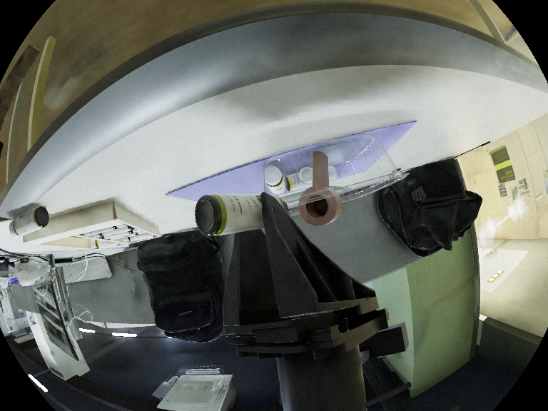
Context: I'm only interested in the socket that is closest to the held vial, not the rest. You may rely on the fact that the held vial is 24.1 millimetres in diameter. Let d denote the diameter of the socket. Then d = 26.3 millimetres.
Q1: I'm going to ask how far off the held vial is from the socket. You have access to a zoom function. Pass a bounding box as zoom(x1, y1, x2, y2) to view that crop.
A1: zoom(200, 110, 370, 280)
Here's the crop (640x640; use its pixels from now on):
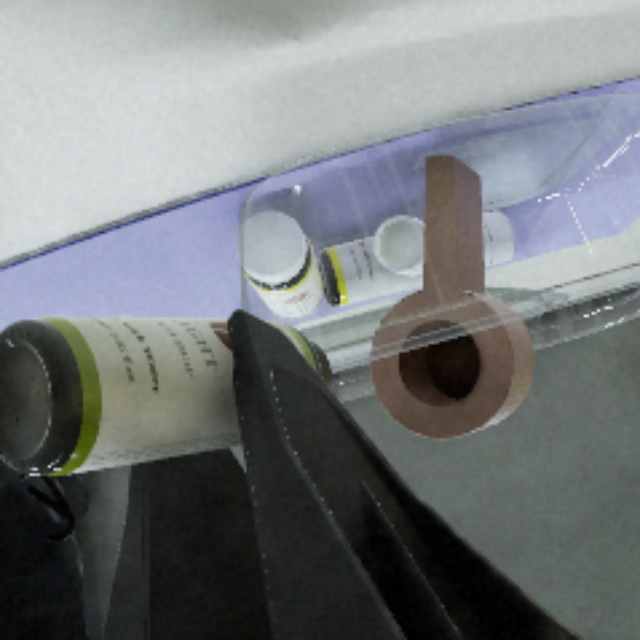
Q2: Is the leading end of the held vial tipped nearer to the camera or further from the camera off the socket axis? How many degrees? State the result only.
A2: nearer, 7 deg
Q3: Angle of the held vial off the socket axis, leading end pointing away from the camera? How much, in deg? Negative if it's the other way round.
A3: -7
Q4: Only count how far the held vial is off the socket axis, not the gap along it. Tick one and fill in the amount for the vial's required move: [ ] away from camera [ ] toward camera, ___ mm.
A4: Toward camera, 4.5 mm
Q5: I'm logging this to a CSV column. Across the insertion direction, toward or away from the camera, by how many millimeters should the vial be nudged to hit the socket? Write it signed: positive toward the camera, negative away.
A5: 4.5
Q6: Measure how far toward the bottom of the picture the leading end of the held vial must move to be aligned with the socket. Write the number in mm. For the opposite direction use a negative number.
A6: -0.4
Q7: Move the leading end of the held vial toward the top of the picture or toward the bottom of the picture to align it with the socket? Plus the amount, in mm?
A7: up, 0.4 mm
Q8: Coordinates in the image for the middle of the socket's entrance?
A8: [439, 363]
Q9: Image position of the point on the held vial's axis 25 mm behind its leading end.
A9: [221, 383]
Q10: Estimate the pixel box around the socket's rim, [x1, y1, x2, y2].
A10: [398, 319, 480, 406]
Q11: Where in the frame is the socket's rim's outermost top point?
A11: [435, 319]
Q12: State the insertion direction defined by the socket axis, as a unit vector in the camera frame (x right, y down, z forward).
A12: [0.50, -0.02, 0.87]
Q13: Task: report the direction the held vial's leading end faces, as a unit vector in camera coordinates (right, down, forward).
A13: [0.61, -0.03, 0.79]
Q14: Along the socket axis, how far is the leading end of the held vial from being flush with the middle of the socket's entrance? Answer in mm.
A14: Can't tell exactly at this size: roughly 71 to 95 mm. A closer look would settle it.
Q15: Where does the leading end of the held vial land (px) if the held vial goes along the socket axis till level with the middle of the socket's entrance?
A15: [425, 365]
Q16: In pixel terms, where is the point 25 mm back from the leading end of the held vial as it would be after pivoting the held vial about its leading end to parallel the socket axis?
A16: [234, 382]
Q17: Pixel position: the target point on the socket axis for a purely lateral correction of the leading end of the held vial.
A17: [318, 373]
